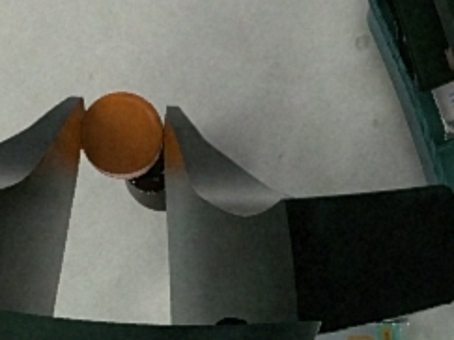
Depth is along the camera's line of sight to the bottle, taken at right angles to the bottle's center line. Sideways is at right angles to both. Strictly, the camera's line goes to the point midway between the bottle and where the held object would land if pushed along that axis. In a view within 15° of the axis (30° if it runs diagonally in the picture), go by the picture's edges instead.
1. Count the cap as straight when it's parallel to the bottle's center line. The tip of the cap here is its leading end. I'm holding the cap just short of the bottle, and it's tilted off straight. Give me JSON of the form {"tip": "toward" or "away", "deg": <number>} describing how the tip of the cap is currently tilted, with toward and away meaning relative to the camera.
{"tip": "away", "deg": 19}
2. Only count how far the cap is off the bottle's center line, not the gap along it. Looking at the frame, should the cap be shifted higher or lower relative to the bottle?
Lower
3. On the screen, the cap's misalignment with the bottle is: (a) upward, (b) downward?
(a) upward
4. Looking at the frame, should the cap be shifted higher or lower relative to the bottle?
Lower
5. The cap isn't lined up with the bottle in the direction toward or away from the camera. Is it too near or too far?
Too near
